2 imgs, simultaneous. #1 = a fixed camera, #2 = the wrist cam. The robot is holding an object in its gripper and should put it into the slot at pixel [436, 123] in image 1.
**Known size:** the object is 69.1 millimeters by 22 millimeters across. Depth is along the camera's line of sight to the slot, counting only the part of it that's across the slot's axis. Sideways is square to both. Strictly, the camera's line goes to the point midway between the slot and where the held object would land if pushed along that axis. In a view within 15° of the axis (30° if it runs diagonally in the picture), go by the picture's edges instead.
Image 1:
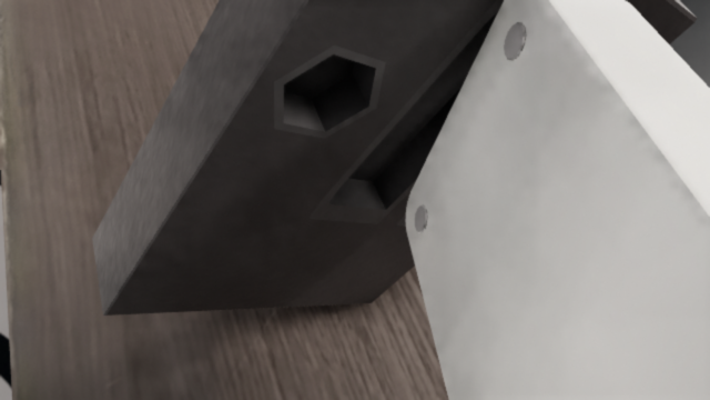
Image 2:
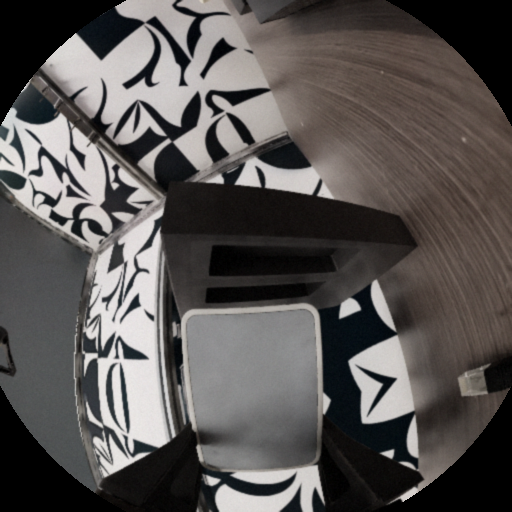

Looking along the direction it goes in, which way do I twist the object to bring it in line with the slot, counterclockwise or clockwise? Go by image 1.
Twist it 18° clockwise.
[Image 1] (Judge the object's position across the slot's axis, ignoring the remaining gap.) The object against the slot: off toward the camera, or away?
toward the camera
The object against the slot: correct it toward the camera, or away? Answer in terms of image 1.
away
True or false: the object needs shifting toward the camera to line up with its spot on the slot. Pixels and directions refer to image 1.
False
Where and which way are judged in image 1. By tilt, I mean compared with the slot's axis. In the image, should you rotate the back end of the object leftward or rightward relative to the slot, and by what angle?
Rightward, 6°
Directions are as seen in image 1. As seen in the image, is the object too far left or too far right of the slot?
Too far right
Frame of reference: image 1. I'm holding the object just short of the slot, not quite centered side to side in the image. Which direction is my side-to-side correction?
Leftward.
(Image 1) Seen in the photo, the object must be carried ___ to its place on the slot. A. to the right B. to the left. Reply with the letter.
B
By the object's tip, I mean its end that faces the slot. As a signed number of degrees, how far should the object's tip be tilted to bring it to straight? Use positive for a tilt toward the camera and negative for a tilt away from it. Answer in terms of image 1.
+16°
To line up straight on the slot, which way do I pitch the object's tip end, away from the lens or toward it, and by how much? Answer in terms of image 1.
Toward the lens, 16°
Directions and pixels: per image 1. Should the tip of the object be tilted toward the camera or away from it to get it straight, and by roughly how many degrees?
Toward the camera, 16°
